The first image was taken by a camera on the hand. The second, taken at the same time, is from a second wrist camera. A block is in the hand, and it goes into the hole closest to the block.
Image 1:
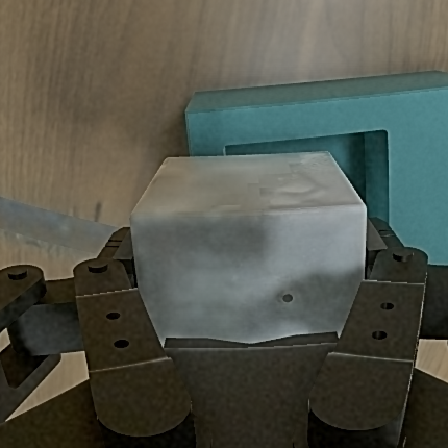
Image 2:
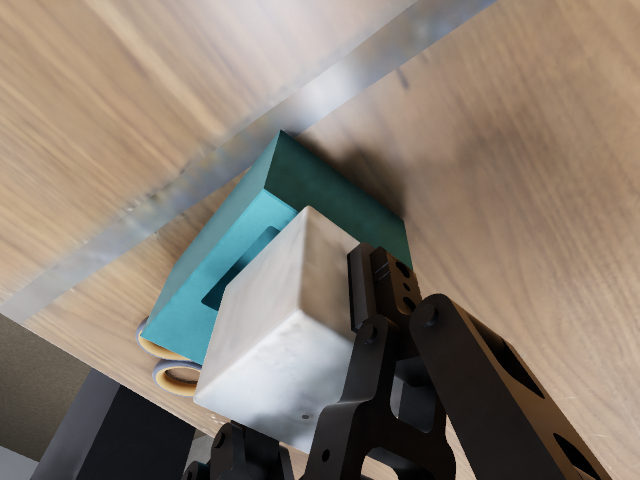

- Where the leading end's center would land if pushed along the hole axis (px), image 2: x=317, y=270
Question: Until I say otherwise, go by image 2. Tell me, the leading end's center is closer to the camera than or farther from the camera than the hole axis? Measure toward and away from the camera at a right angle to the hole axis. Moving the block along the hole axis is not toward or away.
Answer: Closer
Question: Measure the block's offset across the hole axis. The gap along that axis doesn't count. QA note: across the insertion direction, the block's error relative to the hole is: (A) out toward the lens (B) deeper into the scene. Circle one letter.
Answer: A
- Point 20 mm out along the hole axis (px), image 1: x=321, y=238
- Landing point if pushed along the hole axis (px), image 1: x=249, y=222
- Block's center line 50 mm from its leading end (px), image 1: x=251, y=308
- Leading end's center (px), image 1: x=250, y=230
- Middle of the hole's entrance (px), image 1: x=311, y=216
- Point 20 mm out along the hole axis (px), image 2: x=281, y=333
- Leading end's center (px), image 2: x=316, y=282
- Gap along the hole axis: 7 mm
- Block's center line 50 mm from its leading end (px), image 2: x=312, y=390
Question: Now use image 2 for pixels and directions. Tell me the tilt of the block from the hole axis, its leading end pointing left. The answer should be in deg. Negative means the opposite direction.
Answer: 1
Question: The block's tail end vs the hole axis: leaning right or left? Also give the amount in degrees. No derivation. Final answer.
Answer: Right, 1°
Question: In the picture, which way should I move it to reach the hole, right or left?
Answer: left
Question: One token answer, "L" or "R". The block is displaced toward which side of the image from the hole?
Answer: R
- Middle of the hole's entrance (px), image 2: x=286, y=297
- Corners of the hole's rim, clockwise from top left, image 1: x=222, y=145, x=387, y=129, x=388, y=274, x=237, y=293
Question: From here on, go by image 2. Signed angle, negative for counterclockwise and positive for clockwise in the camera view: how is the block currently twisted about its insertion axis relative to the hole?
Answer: 2°
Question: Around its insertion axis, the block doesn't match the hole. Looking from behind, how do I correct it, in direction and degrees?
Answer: Counter-clockwise by 2°
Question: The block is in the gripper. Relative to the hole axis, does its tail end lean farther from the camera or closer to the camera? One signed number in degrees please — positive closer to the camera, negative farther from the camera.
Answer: 2
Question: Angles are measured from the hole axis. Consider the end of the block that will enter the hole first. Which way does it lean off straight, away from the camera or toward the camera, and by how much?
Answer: Away from the camera, 2°
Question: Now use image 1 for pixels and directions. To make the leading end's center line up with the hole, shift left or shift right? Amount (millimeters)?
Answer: Right, 22 mm
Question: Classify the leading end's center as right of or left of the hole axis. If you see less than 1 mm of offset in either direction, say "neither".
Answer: Left
